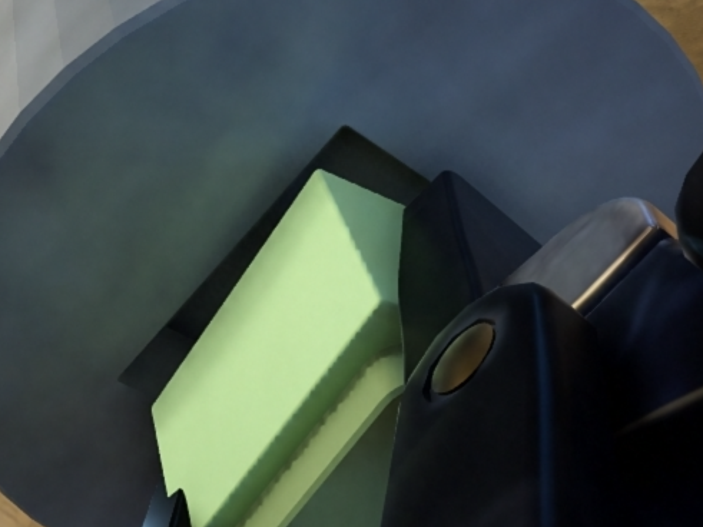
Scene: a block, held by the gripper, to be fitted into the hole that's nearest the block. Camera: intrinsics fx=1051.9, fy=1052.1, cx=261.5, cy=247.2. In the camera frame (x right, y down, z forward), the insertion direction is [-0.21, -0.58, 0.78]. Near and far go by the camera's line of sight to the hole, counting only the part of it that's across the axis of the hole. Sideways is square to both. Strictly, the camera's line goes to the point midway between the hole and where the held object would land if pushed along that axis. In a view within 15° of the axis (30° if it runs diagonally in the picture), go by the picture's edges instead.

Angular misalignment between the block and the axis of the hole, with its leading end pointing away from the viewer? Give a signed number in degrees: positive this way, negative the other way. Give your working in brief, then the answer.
If it were straight, the block would be seen about 45° from end-on
It's seen about 45° from end-on
Its back end leans 45 - 45 = 0°
So: 0
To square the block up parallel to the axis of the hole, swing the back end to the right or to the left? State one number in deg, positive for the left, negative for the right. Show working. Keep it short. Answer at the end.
Leading end at (357, 340)
10 mm back along its center line: (386, 408)
If it were straight, that would be at (386, 408)
The difference has a component of 0.0 px to the right
At about 10.47 px/mm, that's 0.0 / 10.47 = 0.0 mm
Its back end leans asin(0.0 / 10) = 0° that way
So: 0
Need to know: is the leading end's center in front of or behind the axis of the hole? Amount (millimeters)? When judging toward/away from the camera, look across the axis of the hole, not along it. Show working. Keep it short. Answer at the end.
Leading end at (357, 340), hole at (352, 329)
Gap along the axis ≈ 5.0 mm
Pushed straight in, it lands at (343, 309)
Its miss has a component of 21.7 px toward the viewer
Scale that way ≈ 6.74 px/mm
Offset = 21.7 / 6.74 = 3.2 mm
So: in front, 3.2 mm
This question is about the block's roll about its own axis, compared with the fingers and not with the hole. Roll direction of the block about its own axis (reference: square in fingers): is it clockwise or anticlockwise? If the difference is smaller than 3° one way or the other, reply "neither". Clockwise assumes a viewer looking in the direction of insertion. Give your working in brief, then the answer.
Across its leading end, its midline runs from (276, 444) to (448, 223)
Square in the fingers, that would run from (259, 438) to (464, 232)
So it's rolled about 8° anticlockwise
So: anticlockwise
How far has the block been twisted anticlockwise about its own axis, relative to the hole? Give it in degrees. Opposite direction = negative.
8
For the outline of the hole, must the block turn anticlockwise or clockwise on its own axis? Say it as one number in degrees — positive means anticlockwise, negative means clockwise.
-8
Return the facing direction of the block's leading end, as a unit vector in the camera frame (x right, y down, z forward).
[-0.21, -0.58, 0.79]
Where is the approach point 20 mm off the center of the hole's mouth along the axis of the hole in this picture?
(412, 466)
